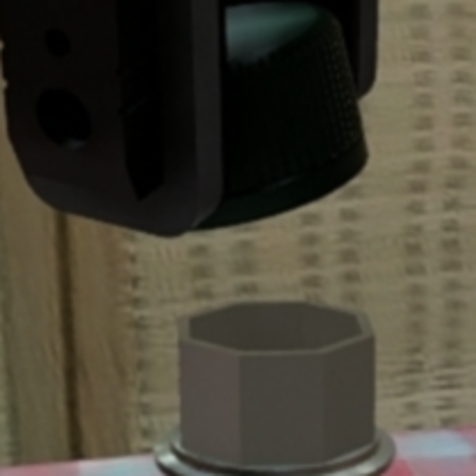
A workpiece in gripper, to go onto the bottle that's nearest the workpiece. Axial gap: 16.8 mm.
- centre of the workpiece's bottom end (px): (244, 183)
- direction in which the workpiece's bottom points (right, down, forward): [0.19, 0.89, 0.42]
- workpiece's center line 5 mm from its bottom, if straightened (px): (243, 140)
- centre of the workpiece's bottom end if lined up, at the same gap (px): (272, 185)
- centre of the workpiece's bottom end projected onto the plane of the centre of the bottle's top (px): (246, 323)
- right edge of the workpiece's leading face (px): (369, 155)
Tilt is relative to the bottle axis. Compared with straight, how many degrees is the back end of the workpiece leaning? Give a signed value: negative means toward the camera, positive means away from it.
-6°
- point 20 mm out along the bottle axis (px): (272, 158)
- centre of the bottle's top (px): (274, 325)
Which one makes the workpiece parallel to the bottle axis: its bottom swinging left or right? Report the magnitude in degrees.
left, 13°
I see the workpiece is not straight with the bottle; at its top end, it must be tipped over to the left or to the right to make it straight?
It must be tipped to the right.
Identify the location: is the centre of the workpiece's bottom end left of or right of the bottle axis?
left
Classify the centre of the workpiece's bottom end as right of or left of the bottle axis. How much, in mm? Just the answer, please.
left, 3.3 mm
